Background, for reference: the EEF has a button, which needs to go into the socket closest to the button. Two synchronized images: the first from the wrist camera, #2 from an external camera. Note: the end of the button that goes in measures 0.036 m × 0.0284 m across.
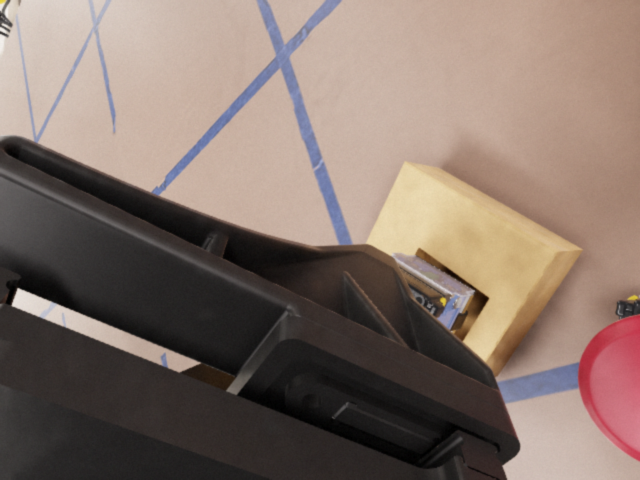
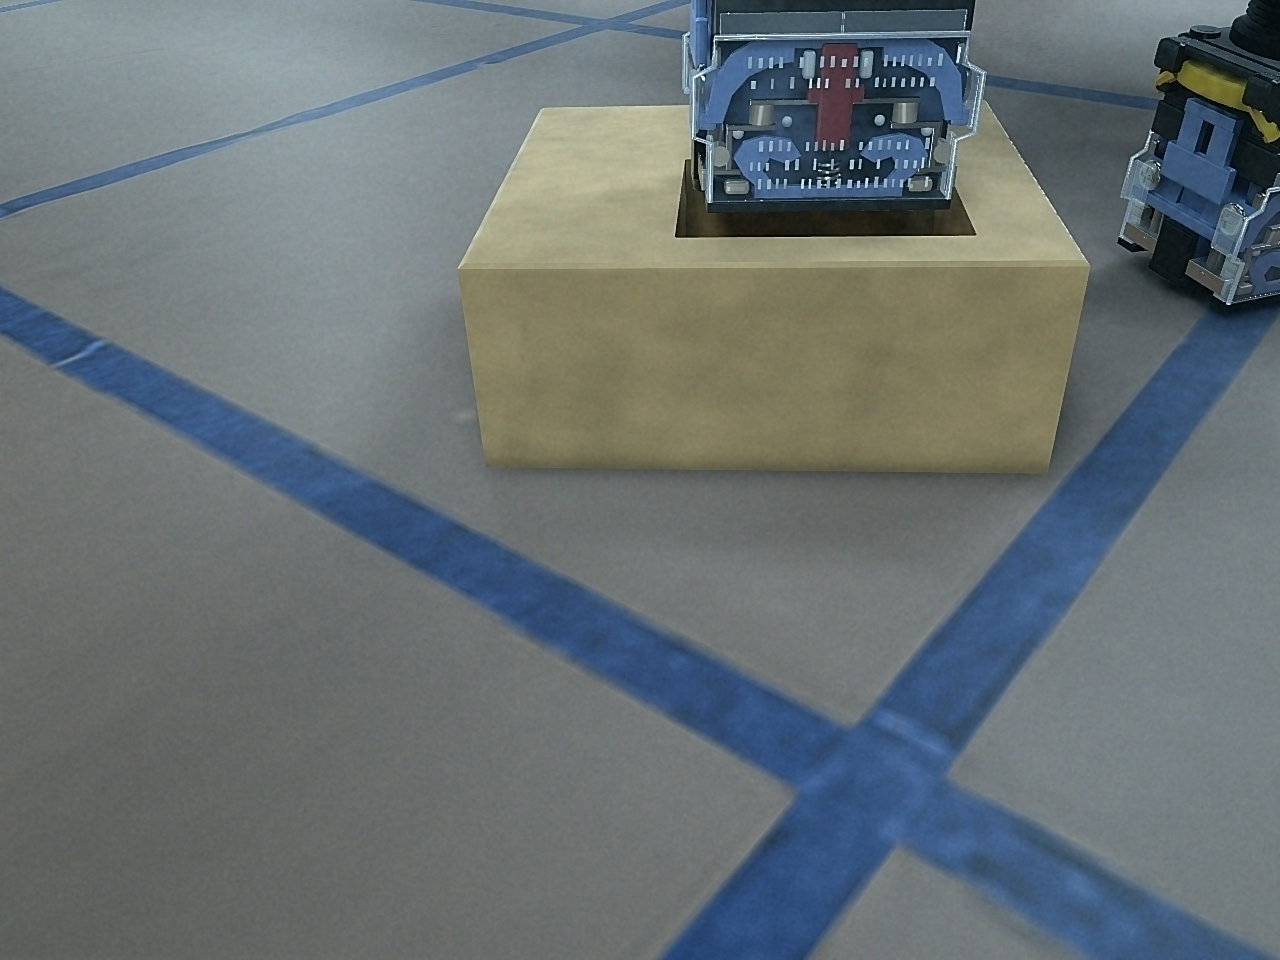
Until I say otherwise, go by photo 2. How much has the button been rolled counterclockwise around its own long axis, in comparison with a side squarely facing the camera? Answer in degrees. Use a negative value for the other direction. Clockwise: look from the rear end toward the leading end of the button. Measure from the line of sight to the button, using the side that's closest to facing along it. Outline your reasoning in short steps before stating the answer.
Across its leading end, its midline runs from x=692, y=182 to x=934, y=178
Square to the camera, that would run from x=692, y=176 to x=937, y=184
So it's rolled about 9° counterclockwise
=> +9

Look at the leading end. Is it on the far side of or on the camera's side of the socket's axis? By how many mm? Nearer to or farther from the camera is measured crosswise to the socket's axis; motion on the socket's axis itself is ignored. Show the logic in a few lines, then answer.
Photo 2: leading end at x=813, y=180, socket at x=817, y=193
Photo 1: leading end at x=431, y=300, socket at x=435, y=300
Let g be the gap along the axis, d the offset away from photo 2's camera, and s the offset to the right in photo 2
s ≈ -0.7 mm
In photo 2 it looks 1.8 mm out along the axis: 0.94 g + 0.34 d = 1.8
In photo 1 it looks 1.5 mm out along the axis: 0.52 g - 0.65 d - 0.55 s = 1.5
Solving: g = 2.0 mm, d = -0.1 mm
=> camera's side, 0.1 mm

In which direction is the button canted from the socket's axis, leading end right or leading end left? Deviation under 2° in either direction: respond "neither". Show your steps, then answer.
Leading end at x=813, y=180
20 mm back along its center line: x=823, y=28
If it were straight, that would be at x=820, y=30
The difference has a component of 2.7 px right
At about 7.75 px/mm, that's 2.7 / 7.75 = 0.3 mm
Its rear end leans asin(0.3 / 20) = 1° that way, so its leading end points left
=> neither

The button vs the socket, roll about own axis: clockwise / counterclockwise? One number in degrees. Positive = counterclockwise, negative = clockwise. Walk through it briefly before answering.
Across its leading end, its midline runs from x=692, y=182 to x=934, y=178
Matched to the socket, that would run from x=692, y=179 to x=936, y=181
So it's rolled about 5° counterclockwise
=> +5

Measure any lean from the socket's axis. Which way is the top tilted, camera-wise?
Away from the camera.

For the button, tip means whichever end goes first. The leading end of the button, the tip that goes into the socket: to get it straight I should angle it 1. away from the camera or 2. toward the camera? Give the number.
1
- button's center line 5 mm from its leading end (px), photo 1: x=426, y=301
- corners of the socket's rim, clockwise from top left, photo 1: x=418, y=247, x=489, y=298, x=453, y=357, x=389, y=302
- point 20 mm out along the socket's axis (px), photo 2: x=825, y=46
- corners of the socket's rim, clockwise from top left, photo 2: x=685, y=159, x=941, y=155, x=977, y=235, x=674, y=237
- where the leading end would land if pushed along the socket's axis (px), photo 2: x=812, y=194
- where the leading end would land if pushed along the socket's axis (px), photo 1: x=434, y=299
